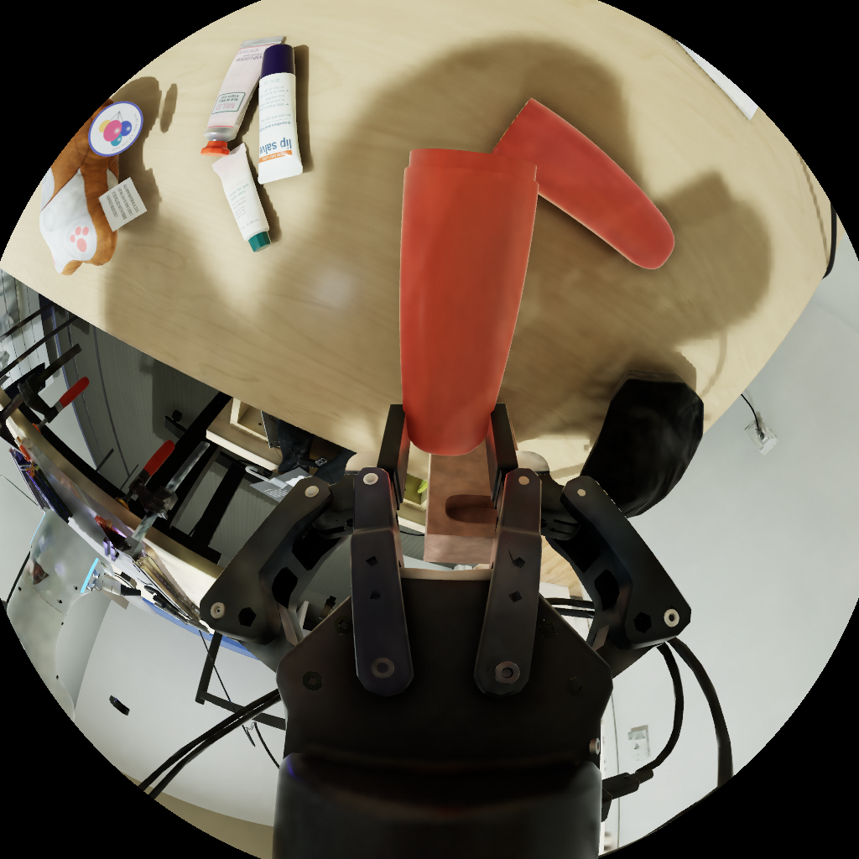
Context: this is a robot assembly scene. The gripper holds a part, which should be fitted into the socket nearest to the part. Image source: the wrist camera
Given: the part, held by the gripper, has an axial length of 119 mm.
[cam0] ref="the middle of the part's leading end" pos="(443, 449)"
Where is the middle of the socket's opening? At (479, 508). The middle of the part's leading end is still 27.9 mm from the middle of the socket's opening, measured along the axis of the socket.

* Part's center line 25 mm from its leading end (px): (449, 403)
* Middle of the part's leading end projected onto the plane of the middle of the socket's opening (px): (437, 488)
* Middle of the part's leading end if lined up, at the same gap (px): (491, 471)

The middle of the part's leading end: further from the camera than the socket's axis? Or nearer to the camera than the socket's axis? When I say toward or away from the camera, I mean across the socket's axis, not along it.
Further

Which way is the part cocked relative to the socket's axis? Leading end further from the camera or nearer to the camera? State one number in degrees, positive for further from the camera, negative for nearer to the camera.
-2

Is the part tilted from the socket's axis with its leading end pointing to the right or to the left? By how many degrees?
1° right

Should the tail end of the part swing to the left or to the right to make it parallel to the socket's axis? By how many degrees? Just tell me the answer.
1° right
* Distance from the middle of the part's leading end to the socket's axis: 24 mm
